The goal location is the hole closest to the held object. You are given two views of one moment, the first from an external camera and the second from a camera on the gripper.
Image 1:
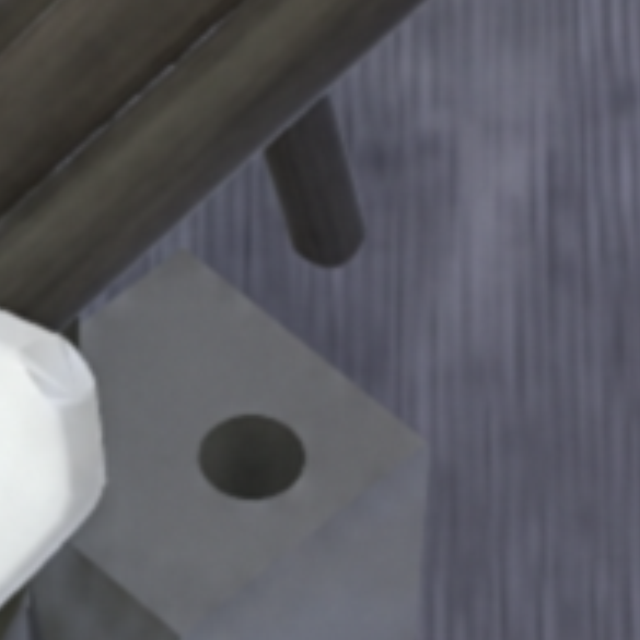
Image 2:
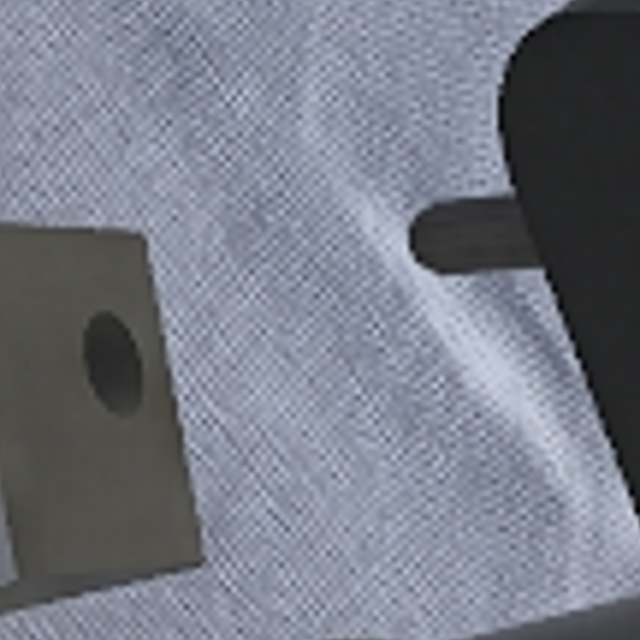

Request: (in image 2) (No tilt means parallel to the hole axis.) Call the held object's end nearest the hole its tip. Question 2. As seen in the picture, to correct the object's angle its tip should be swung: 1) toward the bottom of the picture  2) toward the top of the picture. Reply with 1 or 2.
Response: 1

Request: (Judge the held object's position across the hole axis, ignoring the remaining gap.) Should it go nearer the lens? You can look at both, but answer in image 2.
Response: Yes

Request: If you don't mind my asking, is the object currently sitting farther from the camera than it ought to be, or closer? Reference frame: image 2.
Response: farther

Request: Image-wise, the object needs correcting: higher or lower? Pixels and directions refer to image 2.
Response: Lower

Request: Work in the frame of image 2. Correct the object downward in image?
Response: Yes

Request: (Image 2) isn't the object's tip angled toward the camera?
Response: no

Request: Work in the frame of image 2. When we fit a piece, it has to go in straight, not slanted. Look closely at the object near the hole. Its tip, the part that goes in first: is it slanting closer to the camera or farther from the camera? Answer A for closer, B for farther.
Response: B

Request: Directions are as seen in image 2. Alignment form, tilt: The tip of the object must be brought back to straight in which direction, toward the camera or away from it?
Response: The tip must be brought back 9° toward the camera.
